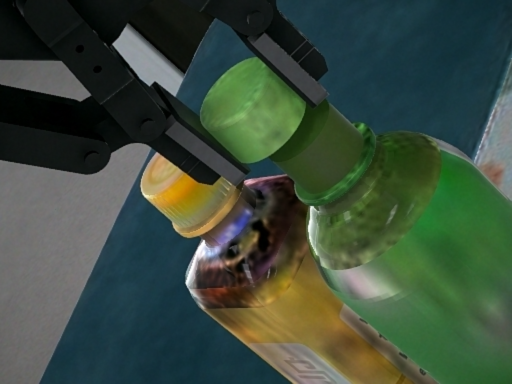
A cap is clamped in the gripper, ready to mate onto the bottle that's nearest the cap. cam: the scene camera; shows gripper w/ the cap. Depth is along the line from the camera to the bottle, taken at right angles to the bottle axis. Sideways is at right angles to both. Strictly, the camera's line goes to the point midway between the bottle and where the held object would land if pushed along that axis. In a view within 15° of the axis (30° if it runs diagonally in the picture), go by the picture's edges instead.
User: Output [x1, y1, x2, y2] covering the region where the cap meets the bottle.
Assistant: [220, 80, 370, 230]
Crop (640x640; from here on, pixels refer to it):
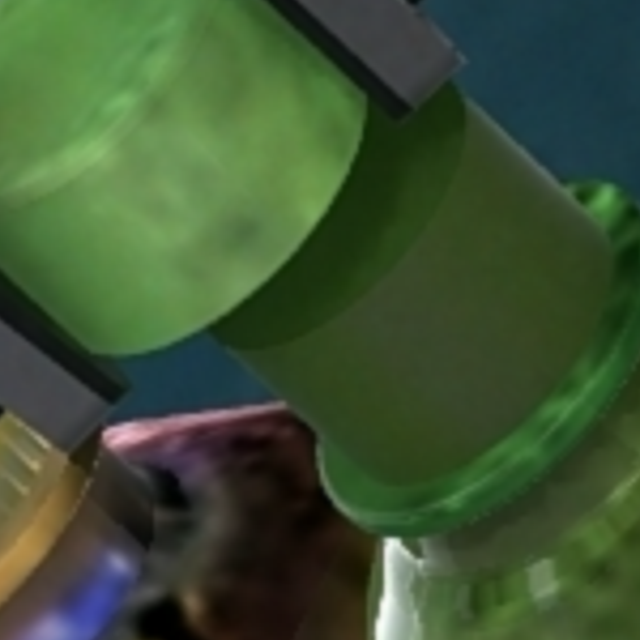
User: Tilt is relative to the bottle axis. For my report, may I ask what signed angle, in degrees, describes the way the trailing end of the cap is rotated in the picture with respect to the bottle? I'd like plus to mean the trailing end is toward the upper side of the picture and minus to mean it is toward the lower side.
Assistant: +1.6°
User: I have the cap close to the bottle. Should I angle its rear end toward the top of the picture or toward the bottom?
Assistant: Bottom
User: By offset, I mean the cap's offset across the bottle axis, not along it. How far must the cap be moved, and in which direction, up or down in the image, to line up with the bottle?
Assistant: 5.5 mm up
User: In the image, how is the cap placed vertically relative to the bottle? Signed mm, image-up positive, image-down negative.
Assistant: -5.5 mm
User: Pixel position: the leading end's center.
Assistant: [212, 199]
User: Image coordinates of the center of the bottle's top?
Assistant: [331, 209]
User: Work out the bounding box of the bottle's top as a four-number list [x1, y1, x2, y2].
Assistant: [200, 70, 466, 351]
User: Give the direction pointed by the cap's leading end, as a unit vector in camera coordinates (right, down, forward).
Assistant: [0.63, 0.59, 0.50]
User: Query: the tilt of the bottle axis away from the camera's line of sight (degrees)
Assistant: 61.7 degrees
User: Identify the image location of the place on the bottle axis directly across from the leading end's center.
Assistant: [260, 143]
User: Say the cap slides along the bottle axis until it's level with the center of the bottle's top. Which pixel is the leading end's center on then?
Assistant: [283, 265]
